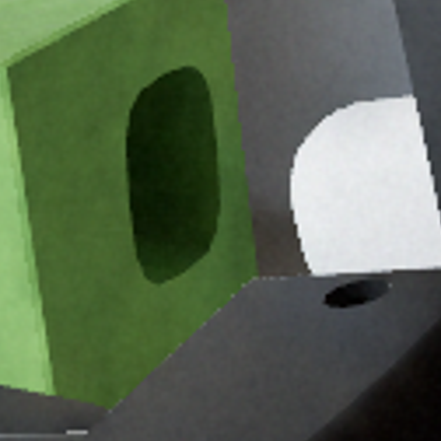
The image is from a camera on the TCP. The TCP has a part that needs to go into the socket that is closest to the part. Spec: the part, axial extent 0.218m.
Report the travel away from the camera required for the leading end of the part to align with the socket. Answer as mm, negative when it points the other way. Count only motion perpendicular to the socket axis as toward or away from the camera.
-7
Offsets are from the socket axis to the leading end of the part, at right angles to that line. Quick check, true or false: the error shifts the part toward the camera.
False
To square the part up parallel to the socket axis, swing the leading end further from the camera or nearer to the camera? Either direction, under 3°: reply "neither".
Further
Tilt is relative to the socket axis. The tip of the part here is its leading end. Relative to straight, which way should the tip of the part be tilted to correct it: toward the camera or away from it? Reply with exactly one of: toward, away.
away
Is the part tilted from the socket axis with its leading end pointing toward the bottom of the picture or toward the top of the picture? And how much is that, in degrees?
14° down
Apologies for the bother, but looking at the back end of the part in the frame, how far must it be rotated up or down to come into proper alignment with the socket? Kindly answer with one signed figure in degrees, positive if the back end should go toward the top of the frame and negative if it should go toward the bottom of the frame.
-14°
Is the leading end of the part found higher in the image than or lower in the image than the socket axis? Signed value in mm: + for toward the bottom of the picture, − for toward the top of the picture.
2
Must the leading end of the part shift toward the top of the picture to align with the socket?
Yes
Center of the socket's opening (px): (174, 174)
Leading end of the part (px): (303, 215)
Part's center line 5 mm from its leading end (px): (350, 211)
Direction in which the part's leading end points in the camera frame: [-0.93, 0.15, 0.33]
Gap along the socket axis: 11 mm
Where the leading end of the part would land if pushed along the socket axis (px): (210, 199)
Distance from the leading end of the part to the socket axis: 7 mm
